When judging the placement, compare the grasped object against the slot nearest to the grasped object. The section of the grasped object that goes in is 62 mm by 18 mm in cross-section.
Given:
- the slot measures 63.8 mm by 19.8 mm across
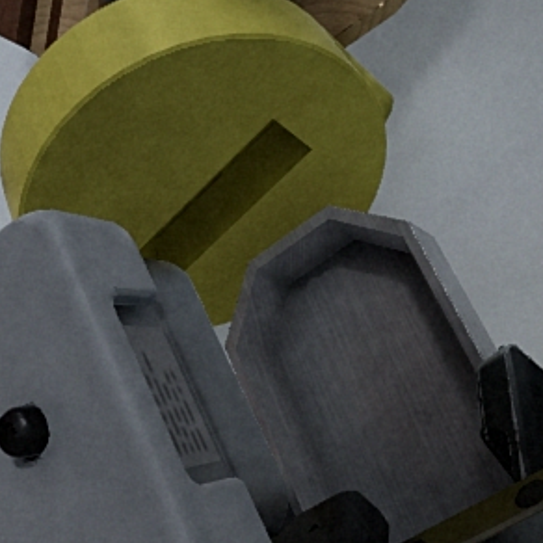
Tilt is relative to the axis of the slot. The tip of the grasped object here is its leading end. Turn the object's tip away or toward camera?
away

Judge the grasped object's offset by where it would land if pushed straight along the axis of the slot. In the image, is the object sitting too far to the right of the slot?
Yes

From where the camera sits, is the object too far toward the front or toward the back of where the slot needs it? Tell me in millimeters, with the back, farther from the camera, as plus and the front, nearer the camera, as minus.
-3.7 mm

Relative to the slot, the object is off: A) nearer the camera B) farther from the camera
A

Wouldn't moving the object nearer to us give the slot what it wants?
No
